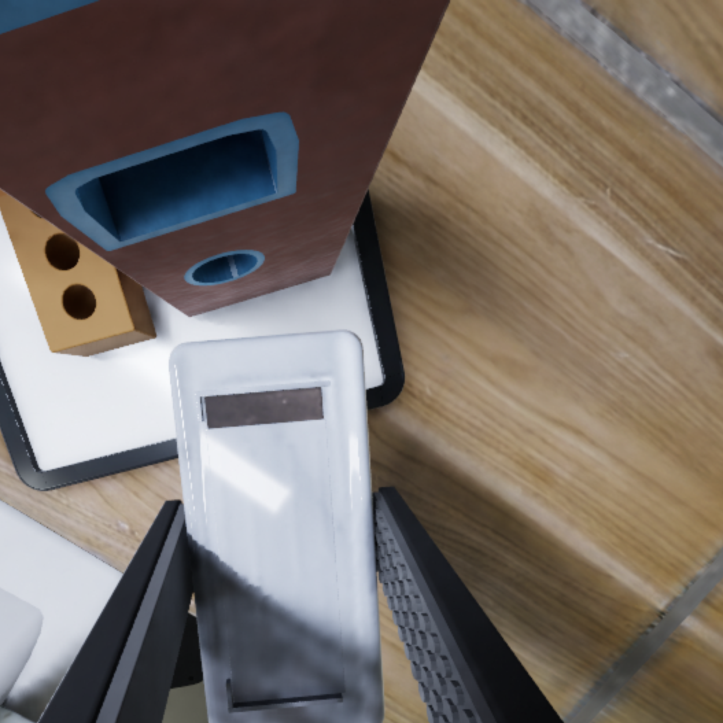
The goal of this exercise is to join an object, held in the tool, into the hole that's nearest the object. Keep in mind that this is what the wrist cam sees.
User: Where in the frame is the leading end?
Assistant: (264, 339)
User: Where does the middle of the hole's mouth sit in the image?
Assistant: (184, 191)
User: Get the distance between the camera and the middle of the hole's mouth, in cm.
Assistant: 12.5 cm
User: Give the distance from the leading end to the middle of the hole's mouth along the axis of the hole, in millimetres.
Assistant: 45.9
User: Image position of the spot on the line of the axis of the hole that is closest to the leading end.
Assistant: (232, 351)
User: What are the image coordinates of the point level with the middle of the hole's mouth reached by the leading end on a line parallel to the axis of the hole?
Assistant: (214, 164)
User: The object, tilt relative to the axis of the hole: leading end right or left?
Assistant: Right
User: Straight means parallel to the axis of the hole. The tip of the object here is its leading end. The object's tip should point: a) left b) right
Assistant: a
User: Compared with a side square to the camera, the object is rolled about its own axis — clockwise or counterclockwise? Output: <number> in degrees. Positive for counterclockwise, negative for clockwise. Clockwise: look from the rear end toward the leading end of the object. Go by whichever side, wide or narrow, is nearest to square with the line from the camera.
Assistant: +1
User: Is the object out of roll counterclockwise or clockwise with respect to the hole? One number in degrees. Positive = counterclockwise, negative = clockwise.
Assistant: -1
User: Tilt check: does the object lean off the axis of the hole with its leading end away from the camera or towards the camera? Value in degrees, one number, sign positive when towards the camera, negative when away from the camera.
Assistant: -3
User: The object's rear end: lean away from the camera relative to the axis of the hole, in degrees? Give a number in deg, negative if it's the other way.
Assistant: -3
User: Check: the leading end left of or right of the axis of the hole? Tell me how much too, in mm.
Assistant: 10.0 mm right
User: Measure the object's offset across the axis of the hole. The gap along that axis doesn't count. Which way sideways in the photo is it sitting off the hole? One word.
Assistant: right
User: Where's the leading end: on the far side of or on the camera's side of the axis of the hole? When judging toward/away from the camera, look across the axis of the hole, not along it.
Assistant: Camera's side
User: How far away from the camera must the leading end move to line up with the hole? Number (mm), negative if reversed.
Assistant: +8.1
